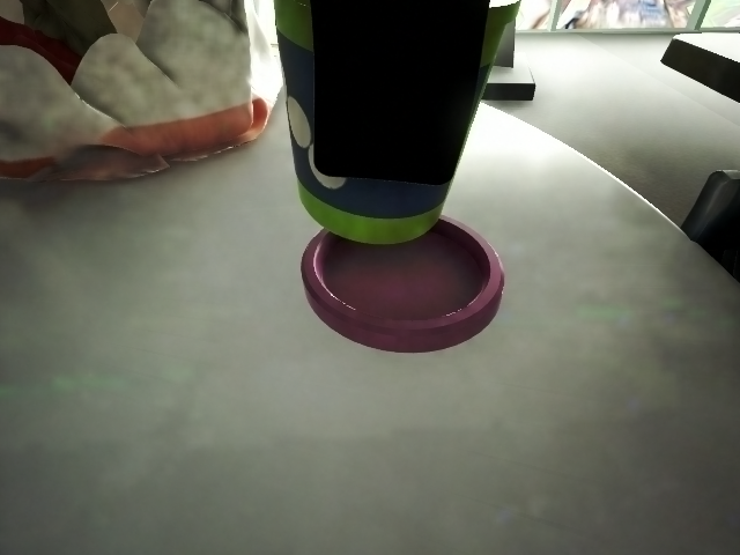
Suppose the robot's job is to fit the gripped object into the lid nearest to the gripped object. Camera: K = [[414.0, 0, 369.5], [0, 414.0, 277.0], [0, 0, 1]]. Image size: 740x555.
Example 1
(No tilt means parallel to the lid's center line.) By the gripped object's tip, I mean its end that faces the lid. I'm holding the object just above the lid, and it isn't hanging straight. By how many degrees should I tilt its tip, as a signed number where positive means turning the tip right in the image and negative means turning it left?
7°

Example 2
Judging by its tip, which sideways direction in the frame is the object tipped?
Left

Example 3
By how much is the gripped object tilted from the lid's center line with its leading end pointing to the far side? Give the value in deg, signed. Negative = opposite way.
6

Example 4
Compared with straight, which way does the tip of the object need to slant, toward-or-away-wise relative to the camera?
Toward the camera

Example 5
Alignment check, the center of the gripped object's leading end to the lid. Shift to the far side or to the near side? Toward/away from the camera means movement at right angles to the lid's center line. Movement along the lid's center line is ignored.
Near side

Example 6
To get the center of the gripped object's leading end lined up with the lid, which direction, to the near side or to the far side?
Near side

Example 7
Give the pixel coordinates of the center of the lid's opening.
[400, 256]

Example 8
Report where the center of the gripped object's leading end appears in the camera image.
[370, 196]

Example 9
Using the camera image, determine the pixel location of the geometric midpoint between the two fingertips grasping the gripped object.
[389, 111]

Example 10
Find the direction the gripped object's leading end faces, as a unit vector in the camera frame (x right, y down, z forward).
[-0.10, 0.70, 0.71]

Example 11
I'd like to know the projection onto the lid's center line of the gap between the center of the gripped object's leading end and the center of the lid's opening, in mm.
10 mm

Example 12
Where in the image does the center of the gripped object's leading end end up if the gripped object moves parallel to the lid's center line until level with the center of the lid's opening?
[370, 229]

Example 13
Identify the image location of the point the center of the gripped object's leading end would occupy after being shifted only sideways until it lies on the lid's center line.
[402, 222]
